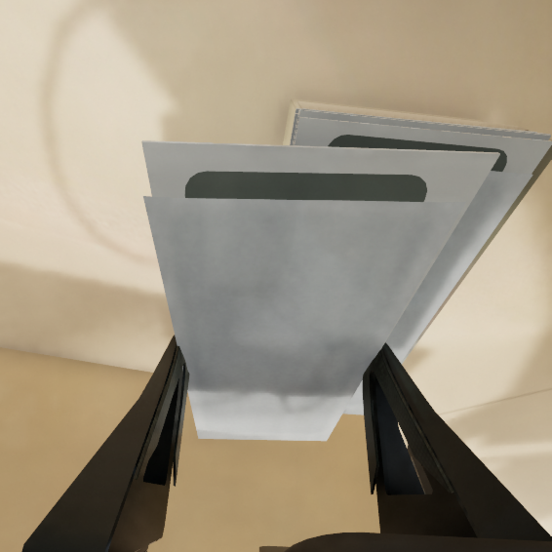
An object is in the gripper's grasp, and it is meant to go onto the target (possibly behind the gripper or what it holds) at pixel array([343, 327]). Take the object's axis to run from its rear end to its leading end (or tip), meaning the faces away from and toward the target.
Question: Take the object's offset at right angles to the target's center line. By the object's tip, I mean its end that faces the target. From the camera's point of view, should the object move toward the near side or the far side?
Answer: Toward the far side.
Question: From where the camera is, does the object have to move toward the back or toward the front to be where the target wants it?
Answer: back
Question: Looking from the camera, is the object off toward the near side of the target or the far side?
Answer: Near side
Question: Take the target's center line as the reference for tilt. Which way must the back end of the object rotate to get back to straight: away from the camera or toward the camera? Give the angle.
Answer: Toward the camera, 4°
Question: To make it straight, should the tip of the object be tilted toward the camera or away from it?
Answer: The tip should be tilted 4° away from the camera.
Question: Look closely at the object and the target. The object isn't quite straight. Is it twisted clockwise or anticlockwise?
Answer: anticlockwise
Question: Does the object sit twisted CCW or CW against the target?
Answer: It sits twisted 3° CCW.
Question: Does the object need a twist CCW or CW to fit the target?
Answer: It needs a 3° twist CW.
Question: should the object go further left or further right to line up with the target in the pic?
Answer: further right
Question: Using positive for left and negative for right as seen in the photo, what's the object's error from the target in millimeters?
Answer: +33 mm
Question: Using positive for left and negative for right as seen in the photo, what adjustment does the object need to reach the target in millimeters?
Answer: -33 mm
